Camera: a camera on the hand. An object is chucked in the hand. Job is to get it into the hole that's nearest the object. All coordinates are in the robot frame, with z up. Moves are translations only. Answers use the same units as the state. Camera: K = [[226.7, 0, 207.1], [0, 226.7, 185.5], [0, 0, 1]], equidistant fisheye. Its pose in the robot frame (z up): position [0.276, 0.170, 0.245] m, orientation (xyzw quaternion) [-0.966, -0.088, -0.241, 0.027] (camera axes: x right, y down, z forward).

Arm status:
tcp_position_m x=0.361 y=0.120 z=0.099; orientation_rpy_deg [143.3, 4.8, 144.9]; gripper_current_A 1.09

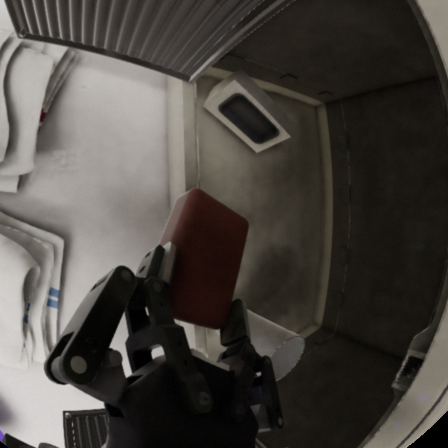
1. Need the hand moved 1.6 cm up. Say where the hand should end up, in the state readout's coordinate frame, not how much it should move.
x=0.361 y=0.120 z=0.115
